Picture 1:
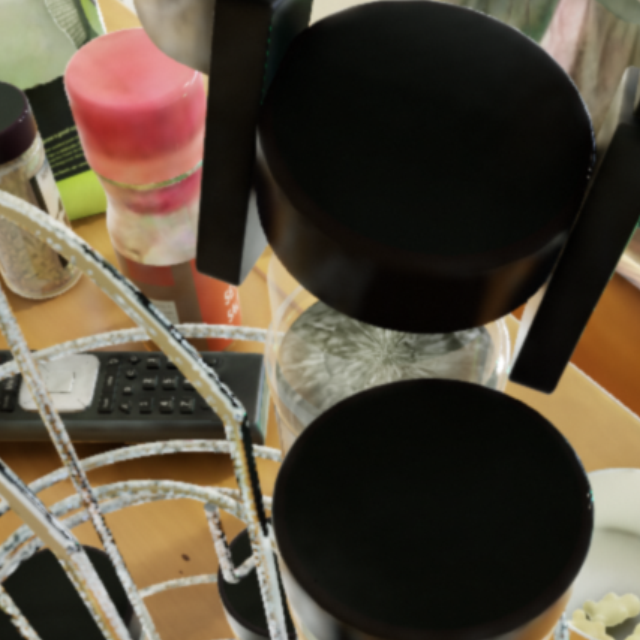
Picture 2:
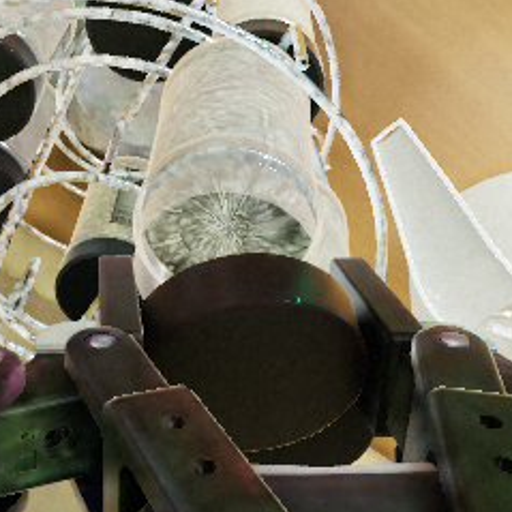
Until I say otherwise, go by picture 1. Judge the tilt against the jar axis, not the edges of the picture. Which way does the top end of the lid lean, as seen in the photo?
Right

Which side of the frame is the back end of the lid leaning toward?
Right

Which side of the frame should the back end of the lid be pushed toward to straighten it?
Left

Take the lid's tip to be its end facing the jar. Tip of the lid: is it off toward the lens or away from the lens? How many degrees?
Away from the lens, 8°

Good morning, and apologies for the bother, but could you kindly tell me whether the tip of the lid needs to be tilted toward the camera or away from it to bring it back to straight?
Toward

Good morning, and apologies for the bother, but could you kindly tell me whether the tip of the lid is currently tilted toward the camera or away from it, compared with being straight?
Away

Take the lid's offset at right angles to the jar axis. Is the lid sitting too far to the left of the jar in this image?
No

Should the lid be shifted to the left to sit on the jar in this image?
Yes

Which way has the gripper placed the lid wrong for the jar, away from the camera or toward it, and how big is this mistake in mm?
Toward the camera, 4.3 mm.

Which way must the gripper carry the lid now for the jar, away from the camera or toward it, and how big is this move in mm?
Away from the camera, 4.3 mm.

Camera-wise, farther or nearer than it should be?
Nearer
